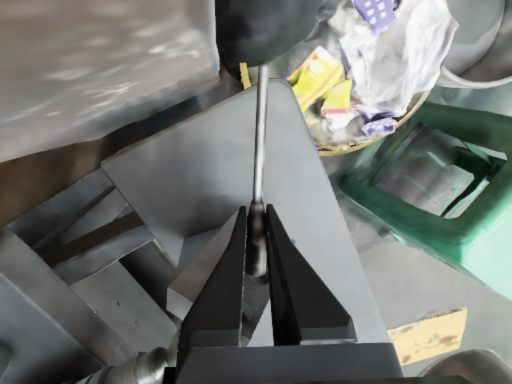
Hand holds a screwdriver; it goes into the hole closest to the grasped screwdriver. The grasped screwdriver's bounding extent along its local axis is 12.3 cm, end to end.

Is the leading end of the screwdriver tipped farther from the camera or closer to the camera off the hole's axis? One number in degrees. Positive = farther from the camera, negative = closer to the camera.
-17
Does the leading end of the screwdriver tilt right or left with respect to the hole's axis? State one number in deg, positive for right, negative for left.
16
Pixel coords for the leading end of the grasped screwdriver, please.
(254, 270)
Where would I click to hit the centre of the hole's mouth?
(259, 275)
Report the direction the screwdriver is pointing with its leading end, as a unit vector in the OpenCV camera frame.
[-0.05, 0.96, 0.29]
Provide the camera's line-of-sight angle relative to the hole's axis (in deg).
36°
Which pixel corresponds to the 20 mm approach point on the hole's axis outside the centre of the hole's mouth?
(266, 256)
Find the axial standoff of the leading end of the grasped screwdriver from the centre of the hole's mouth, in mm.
3.6 mm
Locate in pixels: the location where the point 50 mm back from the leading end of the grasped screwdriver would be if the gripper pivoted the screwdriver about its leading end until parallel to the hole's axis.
(275, 216)
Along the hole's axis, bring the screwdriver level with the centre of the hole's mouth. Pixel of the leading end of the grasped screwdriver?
(253, 274)
